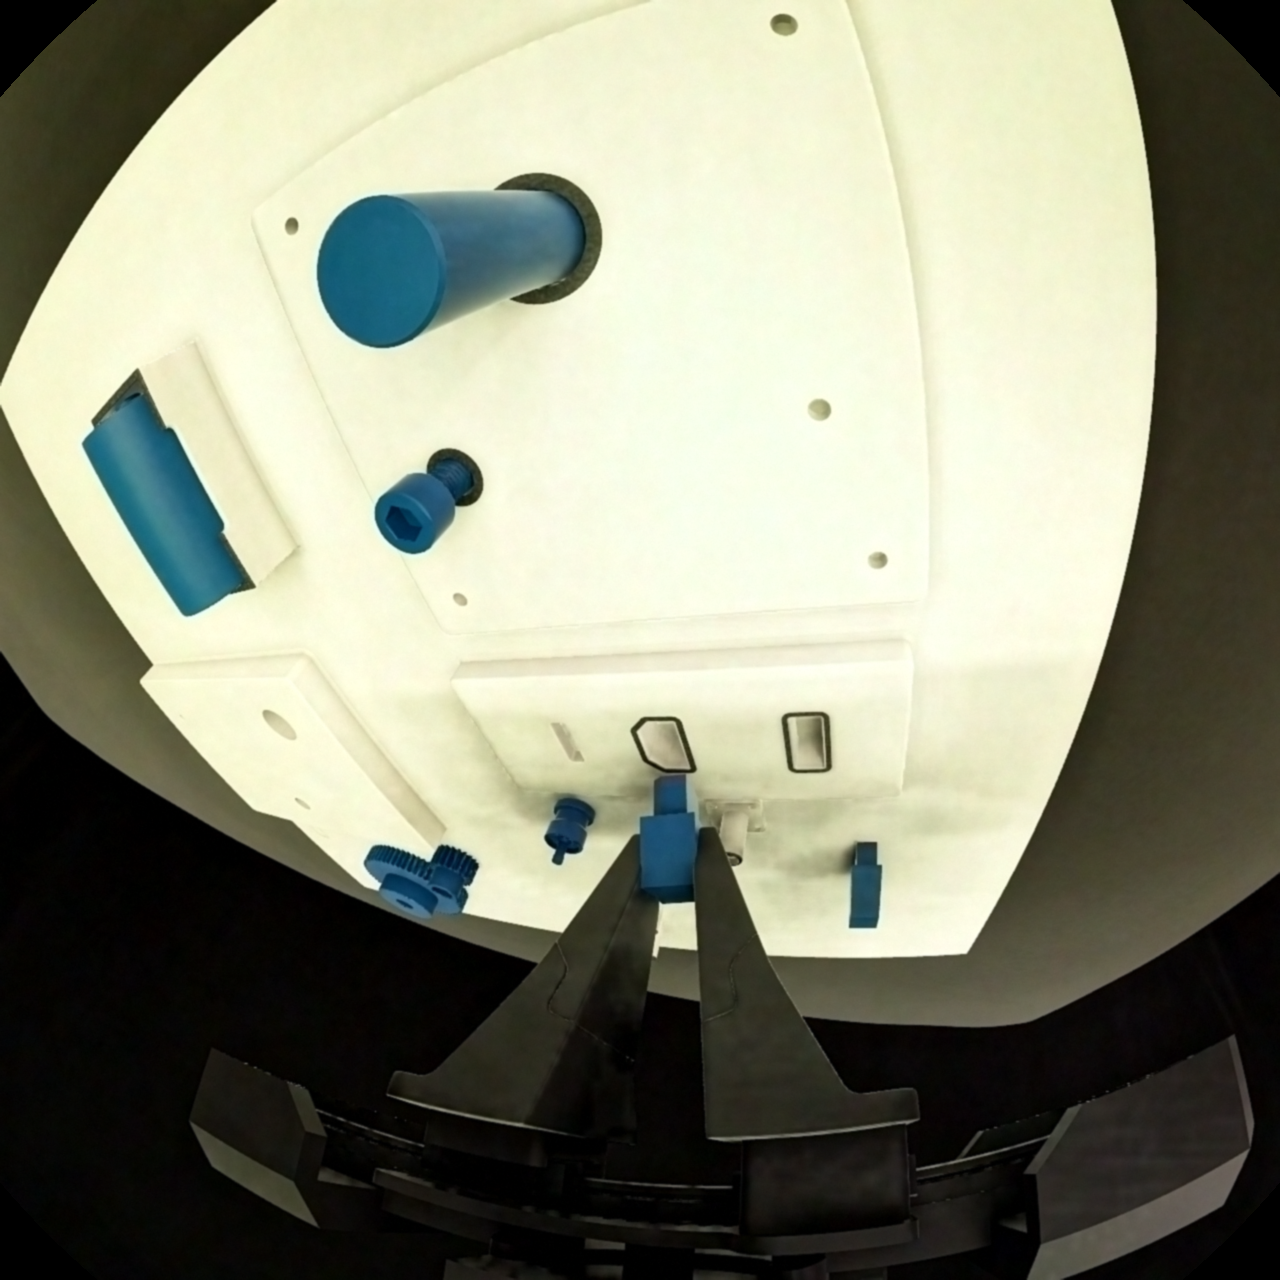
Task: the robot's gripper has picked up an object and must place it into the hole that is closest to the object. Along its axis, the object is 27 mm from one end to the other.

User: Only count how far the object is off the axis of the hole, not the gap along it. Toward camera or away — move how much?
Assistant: 1.0 mm away from the camera.

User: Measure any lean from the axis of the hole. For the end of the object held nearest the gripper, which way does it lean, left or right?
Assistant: right

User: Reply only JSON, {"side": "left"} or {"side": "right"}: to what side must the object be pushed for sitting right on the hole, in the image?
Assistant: {"side": "left"}

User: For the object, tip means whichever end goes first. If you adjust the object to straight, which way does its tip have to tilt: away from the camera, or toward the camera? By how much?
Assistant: Away from the camera, 11 degrees
